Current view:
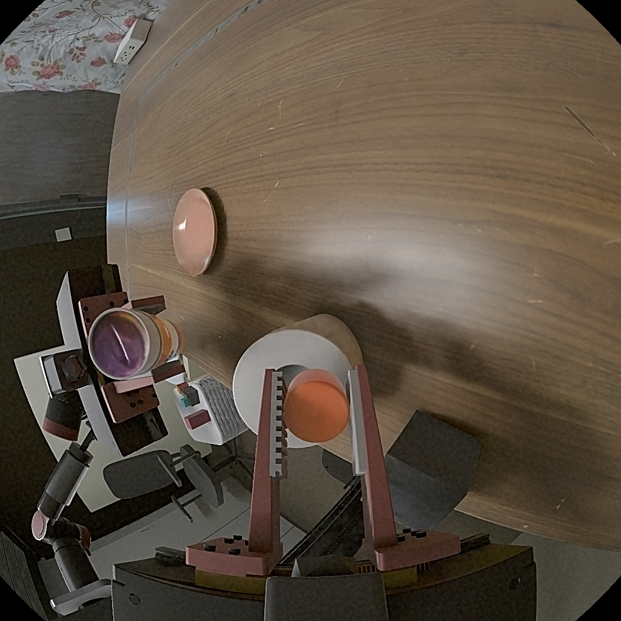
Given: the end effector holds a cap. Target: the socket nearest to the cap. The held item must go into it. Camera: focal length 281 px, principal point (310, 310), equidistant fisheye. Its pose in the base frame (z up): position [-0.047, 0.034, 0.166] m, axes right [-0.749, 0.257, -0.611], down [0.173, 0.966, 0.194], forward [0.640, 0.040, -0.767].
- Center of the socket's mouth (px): (294, 392)
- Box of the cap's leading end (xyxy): [287, 368, 344, 422]
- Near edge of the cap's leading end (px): (317, 368)
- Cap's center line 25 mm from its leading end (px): (316, 414)
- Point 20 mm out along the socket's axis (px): (292, 404)
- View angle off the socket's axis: 17 degrees
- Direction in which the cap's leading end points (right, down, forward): [0.01, 0.01, 1.00]
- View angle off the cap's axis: 17 degrees
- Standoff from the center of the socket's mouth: 18 mm
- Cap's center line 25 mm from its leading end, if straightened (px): (317, 415)
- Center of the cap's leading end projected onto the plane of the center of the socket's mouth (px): (315, 386)
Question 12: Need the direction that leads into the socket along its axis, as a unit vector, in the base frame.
[0.64, 0.03, -0.77]
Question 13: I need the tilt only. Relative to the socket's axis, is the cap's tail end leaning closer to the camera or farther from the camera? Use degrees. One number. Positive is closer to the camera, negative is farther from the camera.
1
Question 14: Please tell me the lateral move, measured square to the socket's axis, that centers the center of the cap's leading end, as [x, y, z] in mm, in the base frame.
[9.1, 0.8, 7.6]
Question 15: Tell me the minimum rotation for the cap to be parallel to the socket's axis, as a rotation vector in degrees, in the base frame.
[-1, 0, -1]
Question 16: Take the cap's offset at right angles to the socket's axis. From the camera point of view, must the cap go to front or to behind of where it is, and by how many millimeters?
To behind, 4 mm
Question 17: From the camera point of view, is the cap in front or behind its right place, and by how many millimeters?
In front, 4 mm
